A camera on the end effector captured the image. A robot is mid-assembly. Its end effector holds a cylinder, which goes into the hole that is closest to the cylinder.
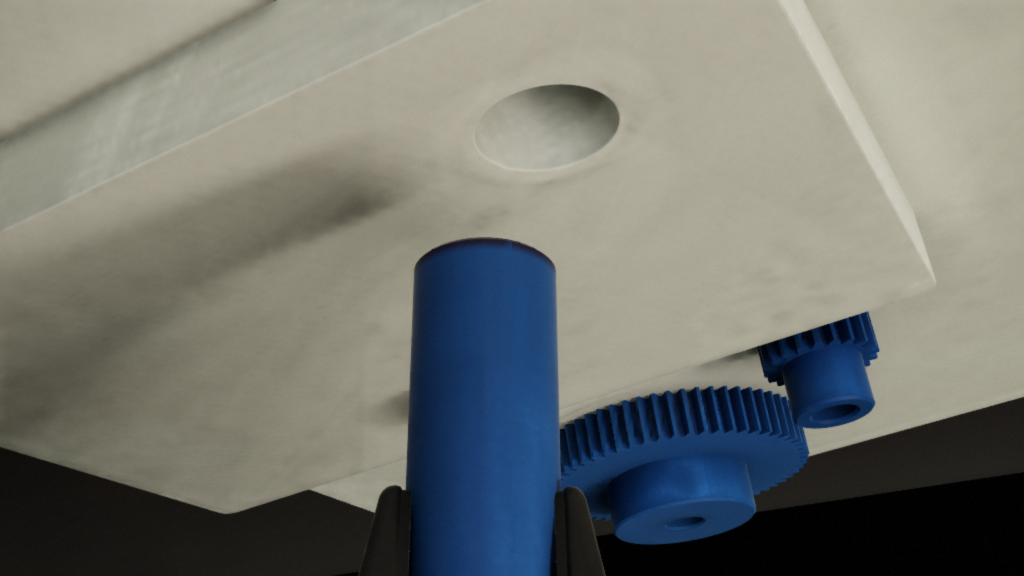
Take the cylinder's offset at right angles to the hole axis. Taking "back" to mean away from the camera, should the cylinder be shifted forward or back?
back
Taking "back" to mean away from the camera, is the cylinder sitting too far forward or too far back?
too far forward
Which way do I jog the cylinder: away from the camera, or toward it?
away
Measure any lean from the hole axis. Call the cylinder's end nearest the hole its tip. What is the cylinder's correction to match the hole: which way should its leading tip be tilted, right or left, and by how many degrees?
Left, 6.9 degrees
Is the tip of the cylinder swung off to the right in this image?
Yes.
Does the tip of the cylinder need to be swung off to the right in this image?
No.
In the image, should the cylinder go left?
No
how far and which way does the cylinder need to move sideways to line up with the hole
9.4 mm right
